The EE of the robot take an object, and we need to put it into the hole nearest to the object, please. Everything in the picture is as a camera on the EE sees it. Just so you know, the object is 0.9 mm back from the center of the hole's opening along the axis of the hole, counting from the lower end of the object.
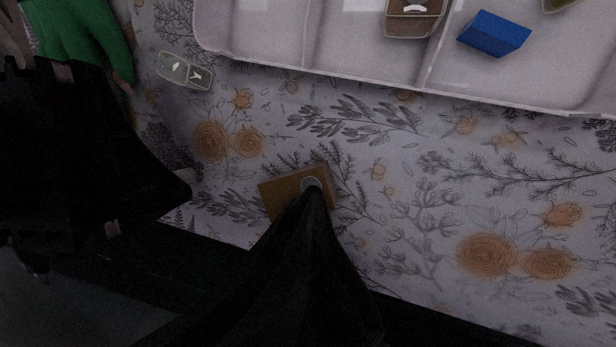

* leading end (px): x=313, y=194
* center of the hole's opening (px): x=310, y=187
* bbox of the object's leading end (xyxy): [304, 184, 323, 203]
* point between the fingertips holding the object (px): x=299, y=195
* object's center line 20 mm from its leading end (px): x=305, y=206
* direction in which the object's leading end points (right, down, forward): [0.30, -0.31, 0.90]
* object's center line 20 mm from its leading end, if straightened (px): x=307, y=203
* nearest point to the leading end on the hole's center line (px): x=310, y=187
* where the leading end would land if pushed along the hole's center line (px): x=313, y=193

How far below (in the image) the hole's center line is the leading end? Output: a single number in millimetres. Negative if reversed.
5.2

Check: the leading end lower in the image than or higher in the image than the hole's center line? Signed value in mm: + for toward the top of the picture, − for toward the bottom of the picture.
-5.2

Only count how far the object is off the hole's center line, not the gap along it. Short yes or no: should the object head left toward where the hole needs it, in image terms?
Yes

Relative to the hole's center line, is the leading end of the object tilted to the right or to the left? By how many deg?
3° right

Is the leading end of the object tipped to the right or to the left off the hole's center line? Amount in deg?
3° right

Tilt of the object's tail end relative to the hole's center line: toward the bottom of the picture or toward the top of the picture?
down

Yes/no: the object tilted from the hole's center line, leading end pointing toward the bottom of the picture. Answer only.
no
